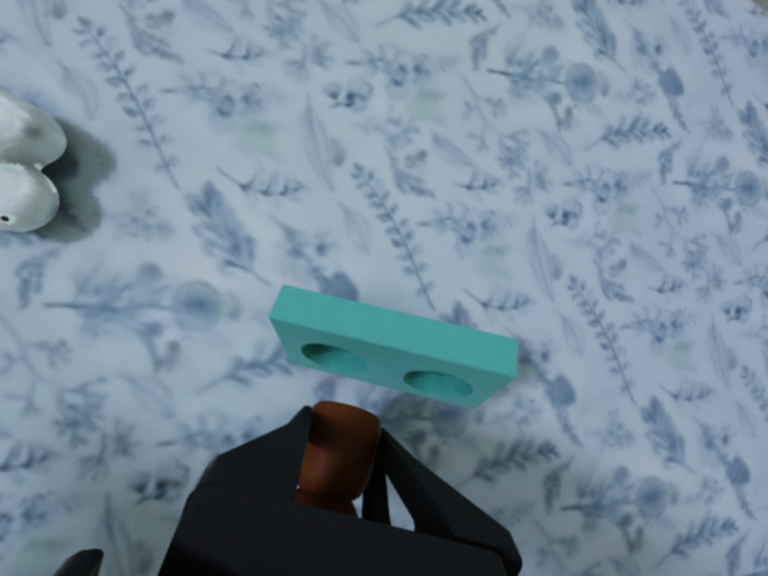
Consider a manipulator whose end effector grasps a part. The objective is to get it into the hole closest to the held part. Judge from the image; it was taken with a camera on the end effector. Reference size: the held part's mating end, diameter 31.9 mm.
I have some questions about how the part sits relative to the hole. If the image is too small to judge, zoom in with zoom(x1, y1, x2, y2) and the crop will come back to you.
zoom(200, 306, 470, 576)
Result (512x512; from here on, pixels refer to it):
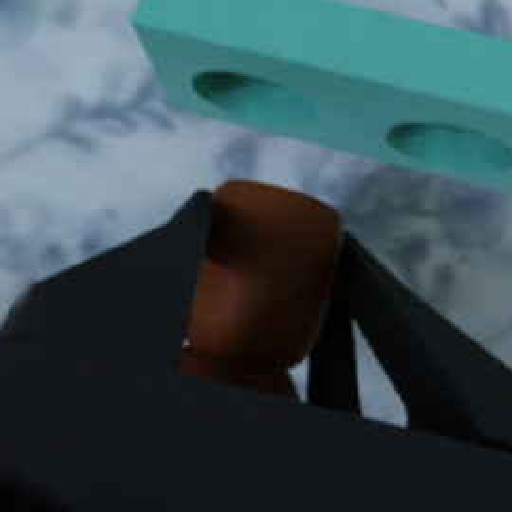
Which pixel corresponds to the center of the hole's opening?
(254, 100)
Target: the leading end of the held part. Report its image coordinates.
(281, 200)
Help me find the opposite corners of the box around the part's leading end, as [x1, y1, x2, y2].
[218, 177, 344, 220]
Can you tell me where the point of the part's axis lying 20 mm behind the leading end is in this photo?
(255, 294)
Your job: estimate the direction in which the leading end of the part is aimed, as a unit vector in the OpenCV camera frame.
[0.22, -0.82, 0.53]
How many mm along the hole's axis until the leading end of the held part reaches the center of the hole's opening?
21.2 mm
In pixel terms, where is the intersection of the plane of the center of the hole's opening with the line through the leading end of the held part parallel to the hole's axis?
(305, 114)
